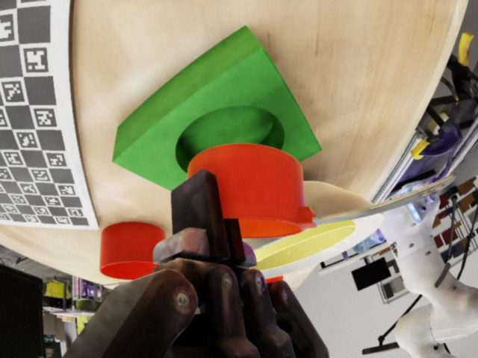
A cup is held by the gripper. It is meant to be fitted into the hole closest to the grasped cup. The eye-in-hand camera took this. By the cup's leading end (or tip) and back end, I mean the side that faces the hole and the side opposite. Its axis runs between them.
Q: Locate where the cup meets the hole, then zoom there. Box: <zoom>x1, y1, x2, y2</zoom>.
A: <zoom>100, 10, 340, 250</zoom>
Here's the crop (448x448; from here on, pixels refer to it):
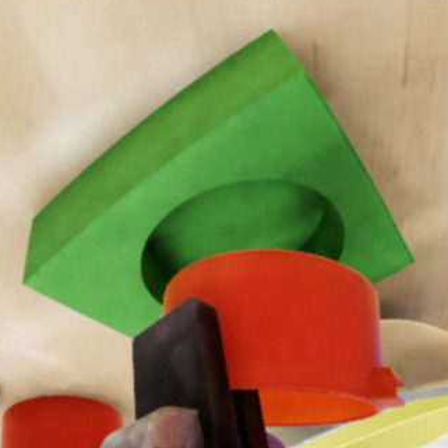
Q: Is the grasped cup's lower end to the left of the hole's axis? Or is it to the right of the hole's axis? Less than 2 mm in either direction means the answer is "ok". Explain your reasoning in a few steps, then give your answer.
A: Leading end at (271, 297), hole at (245, 261)
Gap along the axis ≈ 16.8 mm
Pushed straight in, it lands at (258, 255)
Its miss has a component of 14.0 px right
Scale that way ≈ 3.17 px/mm
Offset = 14.0 / 3.17 = 4.4 mm
Final answer: Right
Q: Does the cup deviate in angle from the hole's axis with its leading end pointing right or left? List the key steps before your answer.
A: Leading end at (271, 297)
30 mm back along its center line: (269, 399)
If it were straight, that would be at (298, 389)
The difference has a component of 31.6 px left
At about 3.79 px/mm, that's 31.6 / 3.79 = 8.3 mm
Its back end leans asin(8.3 / 30) = 16° that way, so its leading end points right
Final answer: Right
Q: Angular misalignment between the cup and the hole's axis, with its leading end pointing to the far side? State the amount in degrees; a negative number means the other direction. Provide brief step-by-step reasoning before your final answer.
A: If it were straight, the cup would be seen about 55° from end-on
It's seen about 66° from end-on
Its back end leans 66 - 55 = 11° to the far side, so its leading end points to the near side
Final answer: -11
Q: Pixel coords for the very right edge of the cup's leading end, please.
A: (374, 295)
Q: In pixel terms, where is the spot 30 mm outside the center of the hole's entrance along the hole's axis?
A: (267, 341)
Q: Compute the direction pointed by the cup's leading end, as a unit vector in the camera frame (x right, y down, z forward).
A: [0.03, -0.93, 0.37]
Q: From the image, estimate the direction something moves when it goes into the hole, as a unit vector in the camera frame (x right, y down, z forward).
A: [-0.22, -0.81, 0.54]
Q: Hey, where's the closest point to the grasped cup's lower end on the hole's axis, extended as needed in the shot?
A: (257, 303)
